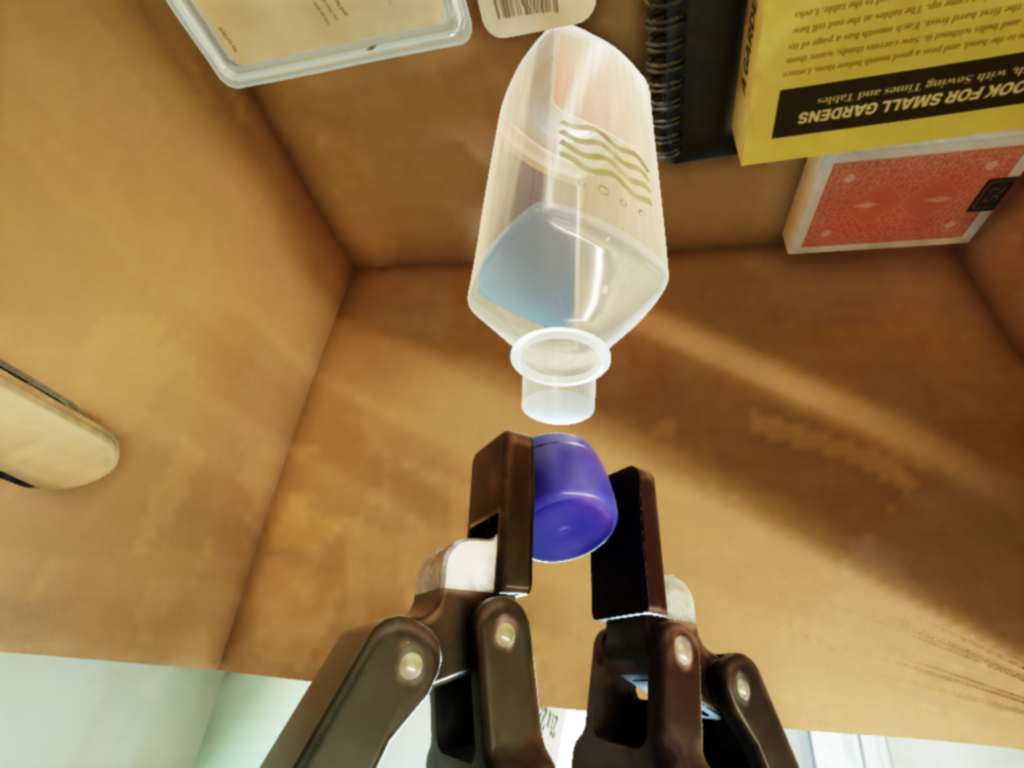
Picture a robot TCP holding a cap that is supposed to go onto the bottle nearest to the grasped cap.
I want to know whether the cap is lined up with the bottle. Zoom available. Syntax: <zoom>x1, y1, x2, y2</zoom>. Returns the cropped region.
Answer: <zoom>420, 340, 690, 610</zoom>
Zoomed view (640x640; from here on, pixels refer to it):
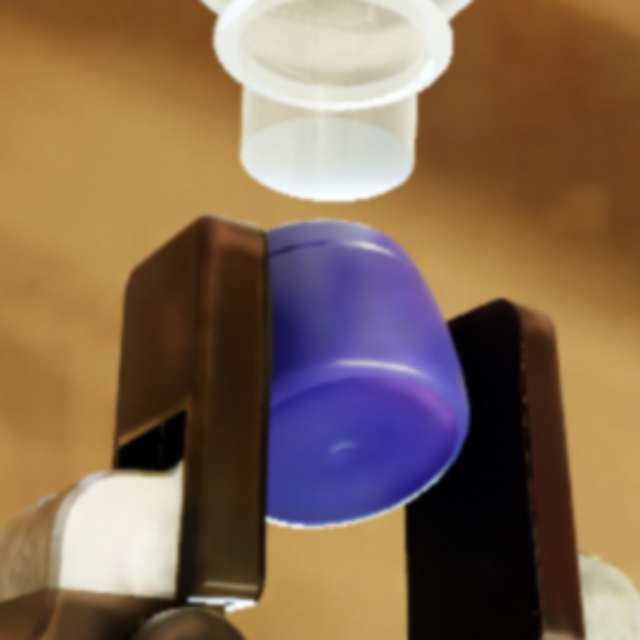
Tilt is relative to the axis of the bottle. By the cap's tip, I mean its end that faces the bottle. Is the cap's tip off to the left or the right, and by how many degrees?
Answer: The left, 15°
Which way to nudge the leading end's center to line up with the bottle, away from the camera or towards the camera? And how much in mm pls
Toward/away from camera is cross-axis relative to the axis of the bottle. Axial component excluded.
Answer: 0 mm
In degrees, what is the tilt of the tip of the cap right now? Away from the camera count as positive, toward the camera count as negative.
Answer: +22°
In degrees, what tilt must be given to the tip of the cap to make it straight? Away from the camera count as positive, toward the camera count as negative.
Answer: -22°
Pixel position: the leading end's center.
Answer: (301, 308)
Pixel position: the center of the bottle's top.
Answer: (326, 162)
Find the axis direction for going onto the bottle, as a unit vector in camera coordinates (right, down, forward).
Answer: [0.09, -0.85, 0.52]
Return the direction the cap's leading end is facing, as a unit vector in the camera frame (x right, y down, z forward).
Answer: [-0.16, -0.58, 0.80]
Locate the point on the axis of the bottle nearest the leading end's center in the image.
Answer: (319, 309)
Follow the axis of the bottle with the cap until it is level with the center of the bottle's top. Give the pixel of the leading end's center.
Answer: (309, 161)
